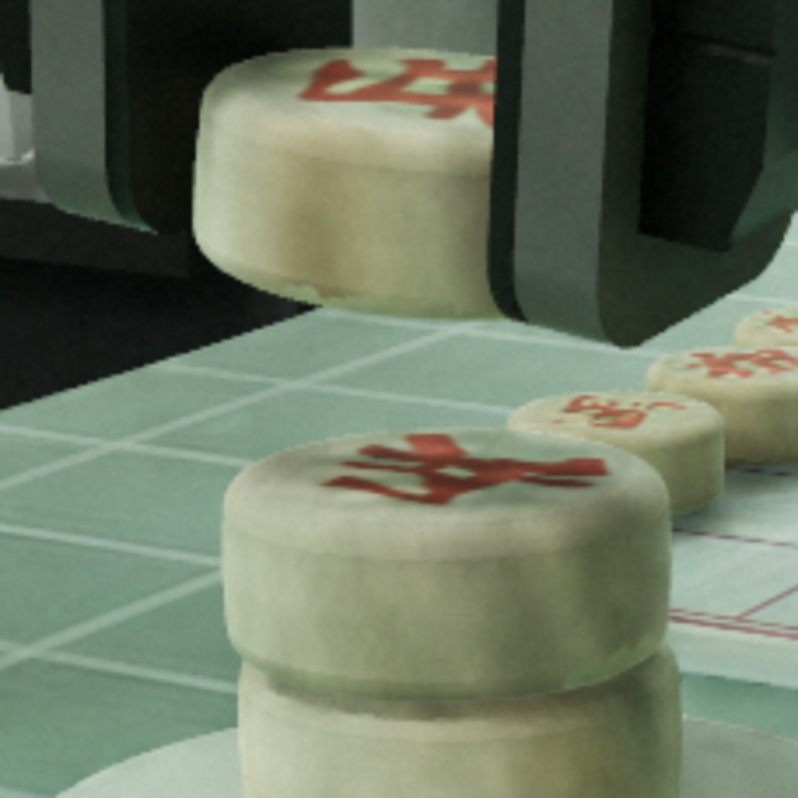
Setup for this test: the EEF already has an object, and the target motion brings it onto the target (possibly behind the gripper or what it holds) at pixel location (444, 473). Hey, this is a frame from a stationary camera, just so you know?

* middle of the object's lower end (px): (414, 266)
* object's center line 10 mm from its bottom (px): (429, 91)
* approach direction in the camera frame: [0.03, 0.96, 0.26]
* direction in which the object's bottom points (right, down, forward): [-0.07, 0.94, 0.32]
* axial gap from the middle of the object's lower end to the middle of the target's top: 11.3 mm
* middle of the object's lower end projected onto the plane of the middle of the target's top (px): (418, 462)

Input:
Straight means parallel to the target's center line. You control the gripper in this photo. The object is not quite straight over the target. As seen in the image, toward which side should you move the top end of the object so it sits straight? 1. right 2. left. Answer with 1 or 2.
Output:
2

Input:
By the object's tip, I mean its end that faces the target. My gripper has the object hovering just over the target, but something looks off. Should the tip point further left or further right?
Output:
Further right.

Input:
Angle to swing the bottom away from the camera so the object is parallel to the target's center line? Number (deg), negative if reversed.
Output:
-3.6

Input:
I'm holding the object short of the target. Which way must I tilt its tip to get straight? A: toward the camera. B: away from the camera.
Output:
A

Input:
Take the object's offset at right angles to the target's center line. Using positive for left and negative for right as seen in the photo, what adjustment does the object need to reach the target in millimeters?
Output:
-1.4 mm

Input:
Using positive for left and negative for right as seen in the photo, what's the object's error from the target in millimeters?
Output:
+1.4 mm

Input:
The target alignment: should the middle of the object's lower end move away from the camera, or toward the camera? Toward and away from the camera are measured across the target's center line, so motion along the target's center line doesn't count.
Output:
toward

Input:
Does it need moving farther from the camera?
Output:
No.
